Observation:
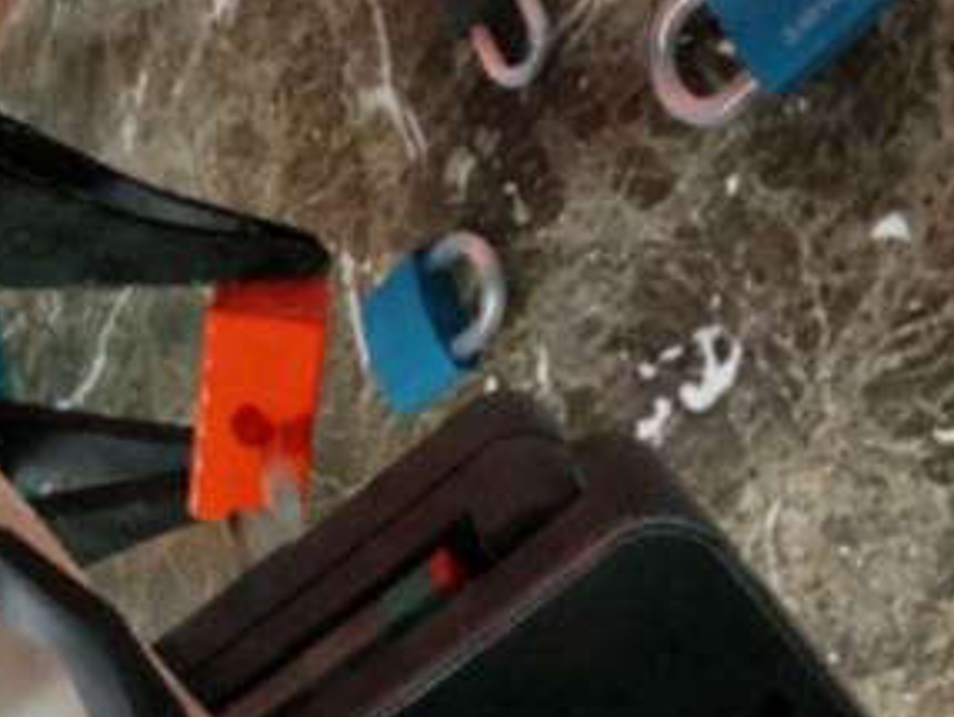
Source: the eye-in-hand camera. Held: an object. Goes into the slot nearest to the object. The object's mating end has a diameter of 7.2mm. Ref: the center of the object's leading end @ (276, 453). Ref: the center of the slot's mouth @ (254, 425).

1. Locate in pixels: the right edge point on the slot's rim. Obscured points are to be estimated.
(279, 428)

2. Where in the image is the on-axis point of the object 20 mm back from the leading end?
(282, 507)

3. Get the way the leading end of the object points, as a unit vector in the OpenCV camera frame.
[-0.04, -0.25, 0.97]

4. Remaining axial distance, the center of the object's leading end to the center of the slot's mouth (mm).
2.3 mm

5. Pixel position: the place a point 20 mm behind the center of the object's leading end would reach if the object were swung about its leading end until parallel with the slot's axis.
(269, 508)

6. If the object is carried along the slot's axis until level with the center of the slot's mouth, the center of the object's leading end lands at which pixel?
(277, 448)

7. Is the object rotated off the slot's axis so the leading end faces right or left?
Left

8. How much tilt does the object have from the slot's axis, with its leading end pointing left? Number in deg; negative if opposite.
5

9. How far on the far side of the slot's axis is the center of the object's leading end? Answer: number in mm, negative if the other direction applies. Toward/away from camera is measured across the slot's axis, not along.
3.6

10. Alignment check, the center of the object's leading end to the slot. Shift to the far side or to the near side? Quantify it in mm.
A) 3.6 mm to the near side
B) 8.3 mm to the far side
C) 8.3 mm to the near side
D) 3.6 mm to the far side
A

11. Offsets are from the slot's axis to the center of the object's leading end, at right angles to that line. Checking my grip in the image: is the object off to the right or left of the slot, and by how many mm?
Right, 4.3 mm

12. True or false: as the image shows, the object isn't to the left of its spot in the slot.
True

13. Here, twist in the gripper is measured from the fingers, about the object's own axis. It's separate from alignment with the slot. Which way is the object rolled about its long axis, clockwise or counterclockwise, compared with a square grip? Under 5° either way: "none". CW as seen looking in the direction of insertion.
none

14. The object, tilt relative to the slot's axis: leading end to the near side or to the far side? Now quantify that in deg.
2° to the far side

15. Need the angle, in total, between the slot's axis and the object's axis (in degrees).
6
